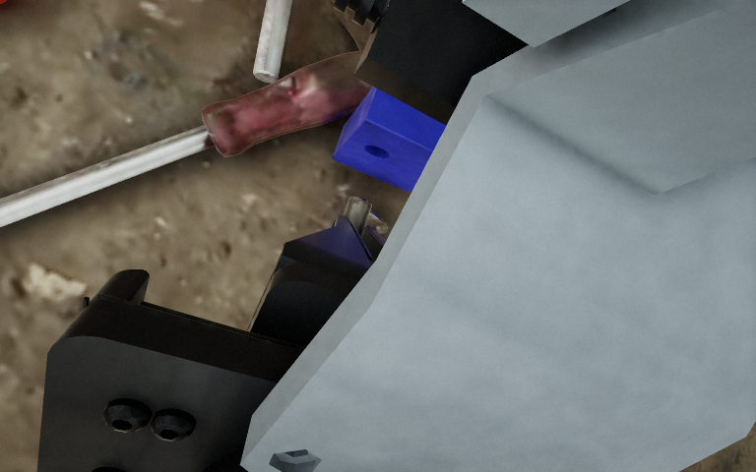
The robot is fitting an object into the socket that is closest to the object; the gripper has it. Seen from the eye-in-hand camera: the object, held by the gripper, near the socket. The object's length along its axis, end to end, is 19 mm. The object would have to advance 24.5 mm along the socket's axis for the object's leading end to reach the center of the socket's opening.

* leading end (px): [361, 200]
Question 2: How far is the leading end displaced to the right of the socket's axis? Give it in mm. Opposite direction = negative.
1
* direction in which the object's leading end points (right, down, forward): [0.32, -0.93, 0.16]
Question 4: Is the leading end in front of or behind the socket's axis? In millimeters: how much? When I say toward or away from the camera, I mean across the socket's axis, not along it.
7 mm in front
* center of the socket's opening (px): [376, 151]
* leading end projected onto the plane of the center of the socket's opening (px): [380, 147]
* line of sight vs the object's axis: 77°
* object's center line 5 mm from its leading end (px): [357, 211]
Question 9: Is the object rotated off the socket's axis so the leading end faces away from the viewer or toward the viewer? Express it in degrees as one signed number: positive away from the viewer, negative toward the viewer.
0
